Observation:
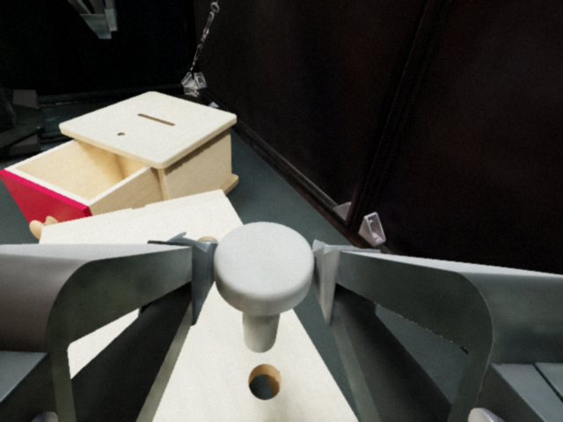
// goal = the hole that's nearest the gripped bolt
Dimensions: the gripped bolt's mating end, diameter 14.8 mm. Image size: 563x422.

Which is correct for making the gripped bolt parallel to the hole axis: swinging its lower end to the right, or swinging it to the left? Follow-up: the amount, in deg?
1° left

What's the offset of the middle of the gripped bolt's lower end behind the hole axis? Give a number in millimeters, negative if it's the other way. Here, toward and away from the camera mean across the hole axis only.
+10.0

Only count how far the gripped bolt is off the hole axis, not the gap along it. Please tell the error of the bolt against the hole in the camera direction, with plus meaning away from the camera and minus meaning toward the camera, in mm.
+10.0 mm
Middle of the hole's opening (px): (265, 381)
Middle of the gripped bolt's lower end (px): (259, 337)
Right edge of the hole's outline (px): (281, 382)
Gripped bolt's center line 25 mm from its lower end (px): (261, 305)
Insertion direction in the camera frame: [-0.09, 0.76, 0.64]
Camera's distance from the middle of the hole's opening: 16.0 cm
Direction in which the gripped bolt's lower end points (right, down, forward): [-0.08, 0.77, 0.63]
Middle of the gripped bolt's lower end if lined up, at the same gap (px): (267, 361)
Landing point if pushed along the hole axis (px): (258, 358)
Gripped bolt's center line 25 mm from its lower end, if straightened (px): (262, 306)
